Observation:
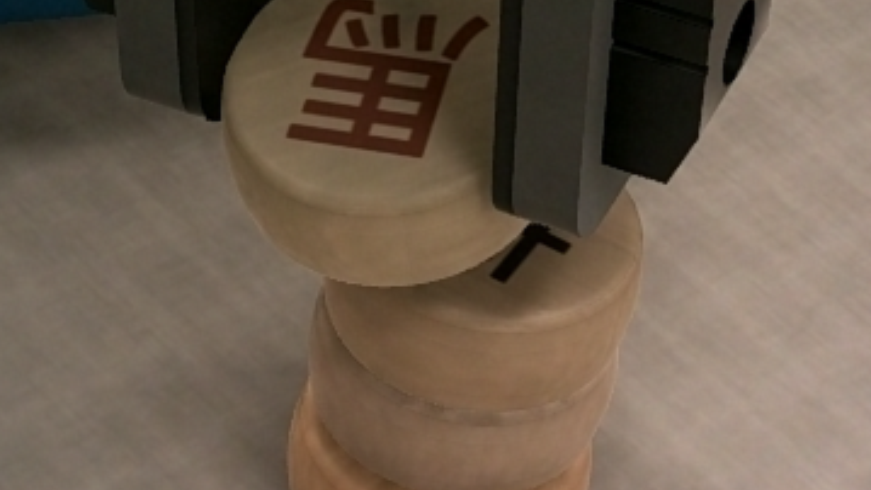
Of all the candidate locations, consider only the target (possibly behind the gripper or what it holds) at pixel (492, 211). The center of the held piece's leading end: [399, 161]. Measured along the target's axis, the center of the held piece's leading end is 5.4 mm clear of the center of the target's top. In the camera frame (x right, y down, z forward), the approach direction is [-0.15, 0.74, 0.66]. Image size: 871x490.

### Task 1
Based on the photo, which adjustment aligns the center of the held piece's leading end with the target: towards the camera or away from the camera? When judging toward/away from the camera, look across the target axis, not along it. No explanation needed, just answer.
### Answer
away
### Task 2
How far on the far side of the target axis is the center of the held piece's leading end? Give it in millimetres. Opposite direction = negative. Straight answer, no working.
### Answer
-2.1
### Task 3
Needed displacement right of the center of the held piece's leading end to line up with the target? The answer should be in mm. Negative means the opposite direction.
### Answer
7.8
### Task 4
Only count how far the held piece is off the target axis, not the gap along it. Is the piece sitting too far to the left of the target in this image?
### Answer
Yes
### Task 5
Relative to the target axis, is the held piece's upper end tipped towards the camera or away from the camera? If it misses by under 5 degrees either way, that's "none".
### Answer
towards
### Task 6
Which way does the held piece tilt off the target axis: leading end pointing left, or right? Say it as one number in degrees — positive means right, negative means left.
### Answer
11
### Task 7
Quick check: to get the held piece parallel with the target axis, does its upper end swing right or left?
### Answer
right
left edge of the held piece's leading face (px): [241, 150]
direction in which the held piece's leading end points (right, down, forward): [0.06, 0.61, 0.79]
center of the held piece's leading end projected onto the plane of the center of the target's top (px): [390, 211]
